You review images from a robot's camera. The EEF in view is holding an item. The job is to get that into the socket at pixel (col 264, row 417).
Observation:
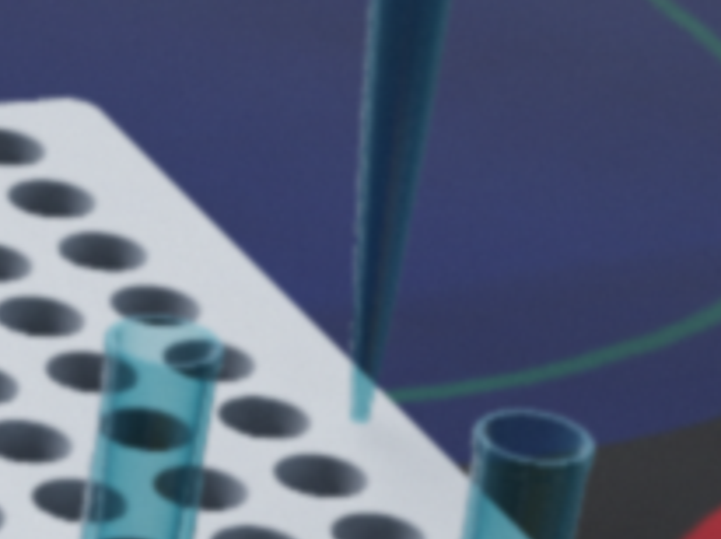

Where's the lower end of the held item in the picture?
(359, 420)
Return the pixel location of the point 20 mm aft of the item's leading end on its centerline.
(387, 191)
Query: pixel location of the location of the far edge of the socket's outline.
(267, 397)
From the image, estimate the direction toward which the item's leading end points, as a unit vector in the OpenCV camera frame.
[-0.09, 0.92, 0.38]
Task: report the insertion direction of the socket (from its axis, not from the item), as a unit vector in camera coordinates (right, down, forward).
[-0.10, 0.90, 0.41]
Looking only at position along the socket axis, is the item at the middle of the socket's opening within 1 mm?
yes
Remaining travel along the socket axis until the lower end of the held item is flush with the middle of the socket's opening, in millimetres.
0 mm
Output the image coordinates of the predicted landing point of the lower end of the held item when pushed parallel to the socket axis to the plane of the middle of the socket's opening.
(359, 422)
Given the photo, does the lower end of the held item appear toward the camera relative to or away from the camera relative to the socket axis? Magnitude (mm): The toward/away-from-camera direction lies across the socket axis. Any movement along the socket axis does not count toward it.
1 mm away
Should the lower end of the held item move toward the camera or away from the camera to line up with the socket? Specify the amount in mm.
1 mm toward
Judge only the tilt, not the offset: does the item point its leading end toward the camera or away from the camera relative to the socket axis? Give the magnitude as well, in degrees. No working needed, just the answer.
2° toward
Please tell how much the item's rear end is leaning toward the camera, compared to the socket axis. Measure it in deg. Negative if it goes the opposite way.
-2
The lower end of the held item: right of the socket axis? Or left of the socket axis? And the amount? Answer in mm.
8 mm right
